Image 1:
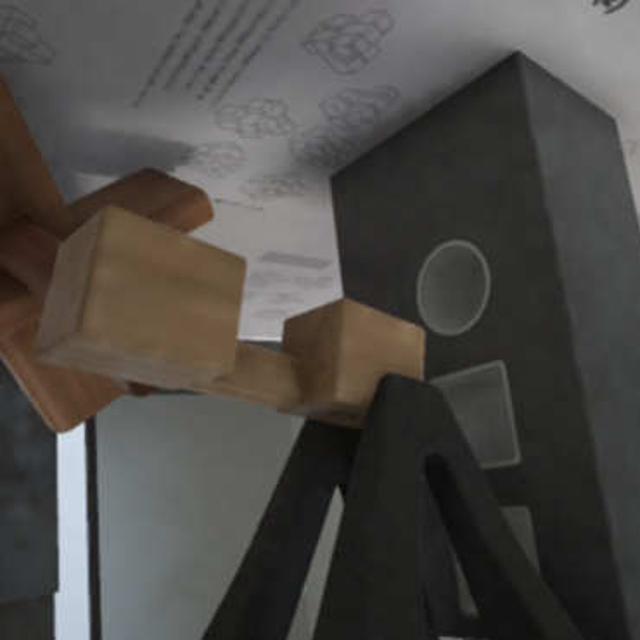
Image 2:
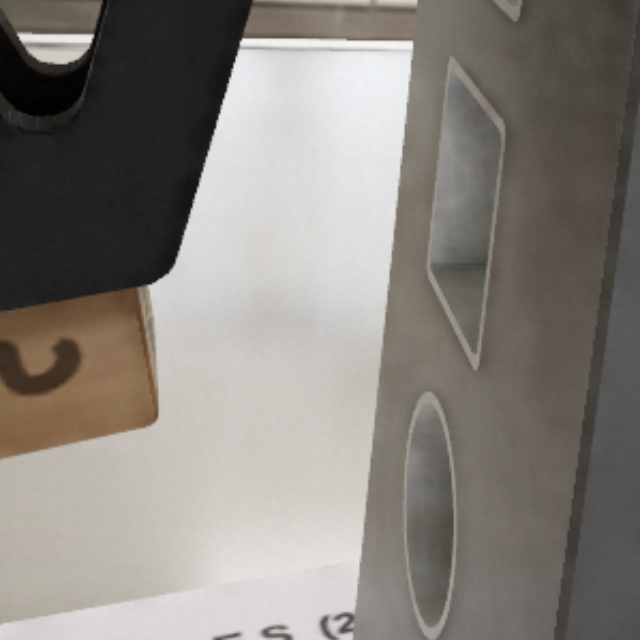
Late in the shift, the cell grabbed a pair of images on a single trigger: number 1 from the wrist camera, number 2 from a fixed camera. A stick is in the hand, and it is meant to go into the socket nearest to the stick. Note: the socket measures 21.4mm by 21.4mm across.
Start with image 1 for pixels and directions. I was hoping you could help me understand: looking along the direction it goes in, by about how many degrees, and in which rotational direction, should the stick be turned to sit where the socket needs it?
3° counterclockwise
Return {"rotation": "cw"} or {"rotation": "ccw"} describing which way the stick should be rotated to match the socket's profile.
{"rotation": "ccw"}
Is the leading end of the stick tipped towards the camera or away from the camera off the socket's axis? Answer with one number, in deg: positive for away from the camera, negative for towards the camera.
-1
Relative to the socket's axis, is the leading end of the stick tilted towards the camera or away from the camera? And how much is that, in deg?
towards, 1°
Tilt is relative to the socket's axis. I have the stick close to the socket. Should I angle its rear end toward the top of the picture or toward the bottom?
Bottom
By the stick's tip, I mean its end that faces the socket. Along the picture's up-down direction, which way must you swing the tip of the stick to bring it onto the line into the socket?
Upward
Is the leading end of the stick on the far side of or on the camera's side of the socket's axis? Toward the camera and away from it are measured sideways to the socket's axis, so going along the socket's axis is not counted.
camera's side
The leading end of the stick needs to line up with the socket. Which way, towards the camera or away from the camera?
away
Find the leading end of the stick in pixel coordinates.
[392, 380]
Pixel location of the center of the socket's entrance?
[471, 418]
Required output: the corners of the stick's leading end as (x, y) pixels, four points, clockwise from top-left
[364, 345], [427, 327], [424, 420], [358, 430]
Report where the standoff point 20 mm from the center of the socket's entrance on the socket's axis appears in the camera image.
[413, 421]
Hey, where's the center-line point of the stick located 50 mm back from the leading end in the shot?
[152, 309]
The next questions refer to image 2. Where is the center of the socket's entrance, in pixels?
[462, 205]
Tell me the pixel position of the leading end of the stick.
[143, 284]
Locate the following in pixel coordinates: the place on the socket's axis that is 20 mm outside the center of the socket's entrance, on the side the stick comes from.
[237, 207]
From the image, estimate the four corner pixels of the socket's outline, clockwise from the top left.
[450, 66], [502, 133], [476, 360], [428, 266]
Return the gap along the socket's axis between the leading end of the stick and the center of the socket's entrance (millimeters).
27.1 mm
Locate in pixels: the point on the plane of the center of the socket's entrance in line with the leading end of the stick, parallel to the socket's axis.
[448, 275]
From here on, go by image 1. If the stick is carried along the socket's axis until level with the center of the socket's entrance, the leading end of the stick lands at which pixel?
[474, 382]
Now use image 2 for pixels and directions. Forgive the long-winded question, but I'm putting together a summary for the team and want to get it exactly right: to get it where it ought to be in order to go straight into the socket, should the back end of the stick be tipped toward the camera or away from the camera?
Toward
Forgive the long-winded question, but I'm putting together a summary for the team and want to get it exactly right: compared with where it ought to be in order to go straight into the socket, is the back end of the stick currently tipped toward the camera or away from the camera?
Away
